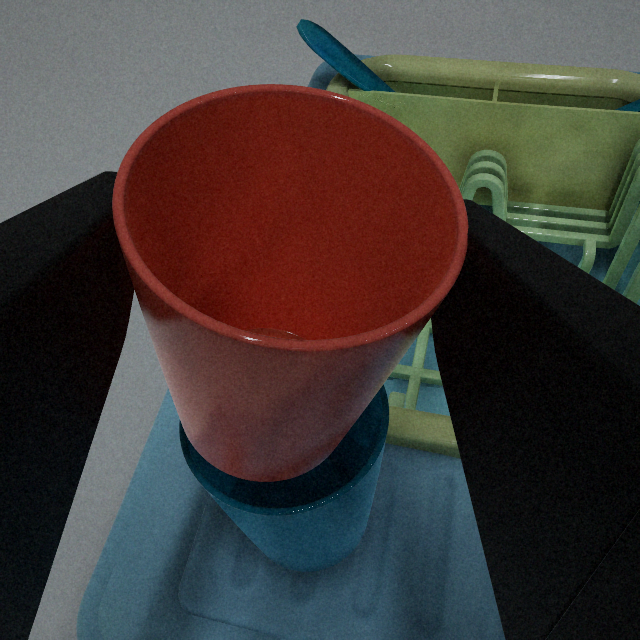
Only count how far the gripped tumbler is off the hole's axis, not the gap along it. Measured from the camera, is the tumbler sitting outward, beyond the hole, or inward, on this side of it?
Inward
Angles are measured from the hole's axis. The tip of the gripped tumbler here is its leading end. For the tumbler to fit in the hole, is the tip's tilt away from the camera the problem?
Yes
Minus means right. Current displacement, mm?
2.7 mm
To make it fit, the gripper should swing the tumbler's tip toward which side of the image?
Right
